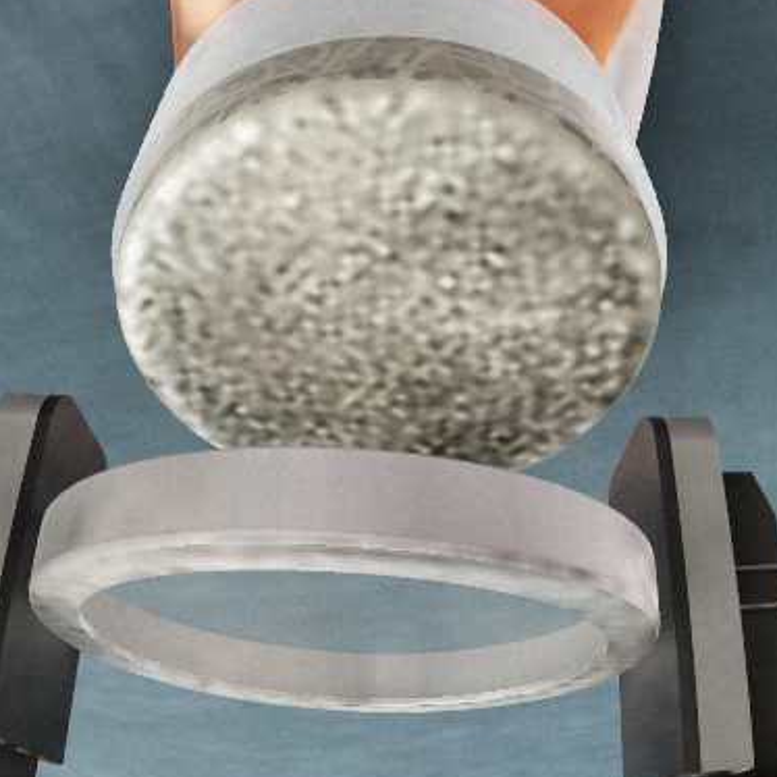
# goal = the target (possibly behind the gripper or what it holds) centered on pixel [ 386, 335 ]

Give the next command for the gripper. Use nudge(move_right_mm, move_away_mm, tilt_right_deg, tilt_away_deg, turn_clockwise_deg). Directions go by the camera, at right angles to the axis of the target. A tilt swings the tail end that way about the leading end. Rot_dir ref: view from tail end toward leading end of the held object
nudge(3.1, -18.8, 1, -13, 0)
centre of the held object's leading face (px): (345,582)
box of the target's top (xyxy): [113, 87, 659, 502]
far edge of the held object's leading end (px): (346,654)
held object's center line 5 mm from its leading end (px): (342,628)
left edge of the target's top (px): (114,323)
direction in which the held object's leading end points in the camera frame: [0.05, -0.81, 0.58]
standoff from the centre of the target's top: 17.2 mm
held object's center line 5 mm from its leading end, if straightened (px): (343,624)
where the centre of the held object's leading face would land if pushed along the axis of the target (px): (352,454)
